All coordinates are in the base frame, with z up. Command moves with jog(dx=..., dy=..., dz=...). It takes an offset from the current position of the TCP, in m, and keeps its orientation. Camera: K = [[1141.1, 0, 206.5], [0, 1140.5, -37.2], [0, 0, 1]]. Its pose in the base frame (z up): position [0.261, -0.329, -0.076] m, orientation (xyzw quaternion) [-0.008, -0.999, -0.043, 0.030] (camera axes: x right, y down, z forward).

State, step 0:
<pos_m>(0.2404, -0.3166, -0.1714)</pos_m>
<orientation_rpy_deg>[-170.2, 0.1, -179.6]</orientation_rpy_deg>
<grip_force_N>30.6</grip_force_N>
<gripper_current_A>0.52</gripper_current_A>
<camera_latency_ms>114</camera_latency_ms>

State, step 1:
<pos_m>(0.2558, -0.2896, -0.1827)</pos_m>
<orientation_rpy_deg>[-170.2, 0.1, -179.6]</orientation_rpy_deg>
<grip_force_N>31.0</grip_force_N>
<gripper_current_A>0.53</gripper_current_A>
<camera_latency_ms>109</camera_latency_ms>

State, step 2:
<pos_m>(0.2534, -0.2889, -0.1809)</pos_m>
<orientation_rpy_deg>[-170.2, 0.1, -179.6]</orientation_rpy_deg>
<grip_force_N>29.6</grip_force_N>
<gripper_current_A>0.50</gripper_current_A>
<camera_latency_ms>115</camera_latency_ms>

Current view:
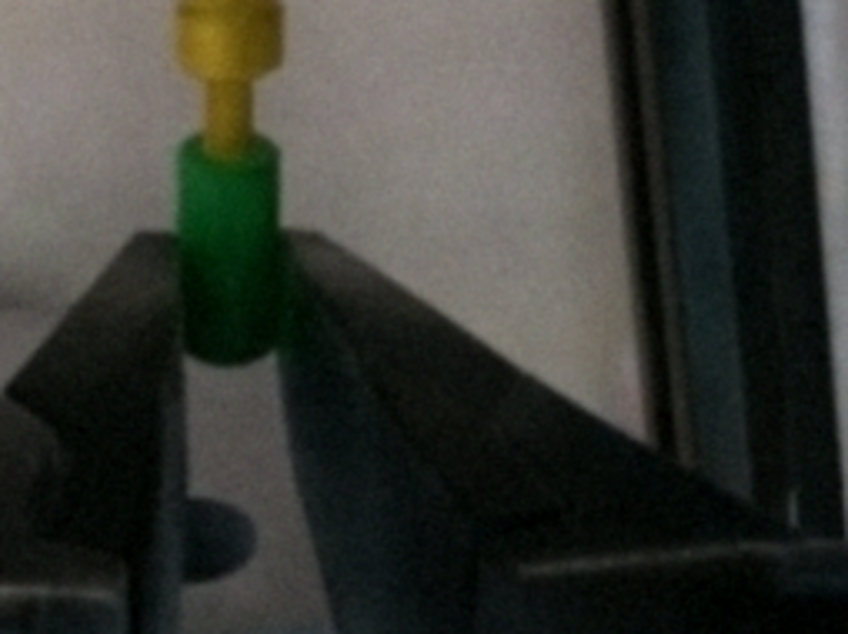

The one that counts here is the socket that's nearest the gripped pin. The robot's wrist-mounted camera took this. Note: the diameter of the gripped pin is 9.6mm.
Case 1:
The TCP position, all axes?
(0.2534, -0.2889, -0.1809)
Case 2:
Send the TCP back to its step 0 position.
jog(dx=-0.0130, dy=-0.0277, dz=0.0095)
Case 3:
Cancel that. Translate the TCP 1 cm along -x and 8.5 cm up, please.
jog(dx=-0.0100, dy=0.0000, dz=0.0850)
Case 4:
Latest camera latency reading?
115 ms
